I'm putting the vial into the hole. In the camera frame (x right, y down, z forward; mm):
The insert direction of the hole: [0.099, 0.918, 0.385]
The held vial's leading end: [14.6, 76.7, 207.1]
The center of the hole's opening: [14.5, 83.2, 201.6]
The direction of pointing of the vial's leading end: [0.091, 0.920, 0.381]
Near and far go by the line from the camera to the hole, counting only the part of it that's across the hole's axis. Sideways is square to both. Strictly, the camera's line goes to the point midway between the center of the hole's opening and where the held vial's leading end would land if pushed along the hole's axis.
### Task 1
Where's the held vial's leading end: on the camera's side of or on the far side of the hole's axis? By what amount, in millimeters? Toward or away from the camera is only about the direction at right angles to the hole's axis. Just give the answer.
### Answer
7.6 mm to the far side
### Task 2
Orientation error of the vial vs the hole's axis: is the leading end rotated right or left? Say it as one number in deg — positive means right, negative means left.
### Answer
0
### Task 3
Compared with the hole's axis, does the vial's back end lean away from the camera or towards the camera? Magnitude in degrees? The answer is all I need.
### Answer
0°
